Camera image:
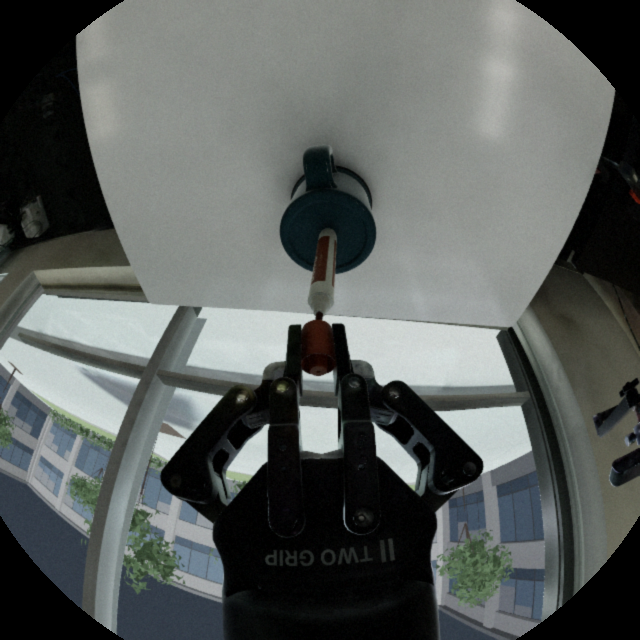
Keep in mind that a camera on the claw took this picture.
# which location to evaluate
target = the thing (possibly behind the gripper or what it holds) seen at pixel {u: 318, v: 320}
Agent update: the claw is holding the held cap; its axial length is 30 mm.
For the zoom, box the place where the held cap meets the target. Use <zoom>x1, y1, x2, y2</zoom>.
<zoom>260, 300, 360, 400</zoom>
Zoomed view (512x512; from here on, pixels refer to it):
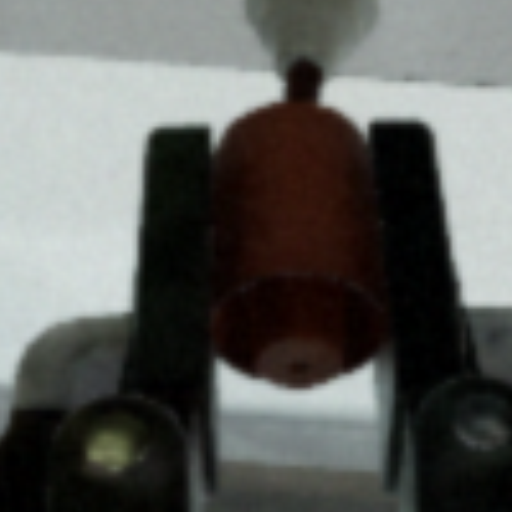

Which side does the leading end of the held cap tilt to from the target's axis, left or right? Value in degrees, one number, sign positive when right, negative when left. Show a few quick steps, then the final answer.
Leading end at (292, 156)
30 mm back along its center line: (298, 363)
If it were straight, that would be at (267, 376)
The difference has a component of 29.1 px right
At about 9.83 px/mm, that's 29.1 / 9.83 = 3.0 mm
Its back end leans asin(3.0 / 30) = 6° that way, so its leading end points left
=> -6

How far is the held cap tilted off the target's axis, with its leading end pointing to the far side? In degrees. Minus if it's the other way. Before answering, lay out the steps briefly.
If it were straight, the held cap would be seen about 49° from end-on
It's seen about 44° from end-on
Its back end leans 49 - 44 = 5° to the near side, so its leading end points to the far side
=> +5

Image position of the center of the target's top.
(300, 105)

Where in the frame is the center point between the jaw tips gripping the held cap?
(291, 178)

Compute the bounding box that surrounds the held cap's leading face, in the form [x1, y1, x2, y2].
[214, 98, 369, 210]

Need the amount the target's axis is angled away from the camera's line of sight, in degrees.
47 degrees

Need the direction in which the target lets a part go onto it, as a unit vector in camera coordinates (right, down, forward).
[0.08, -0.73, 0.68]

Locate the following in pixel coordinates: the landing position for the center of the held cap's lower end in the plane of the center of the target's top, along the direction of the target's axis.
(298, 96)
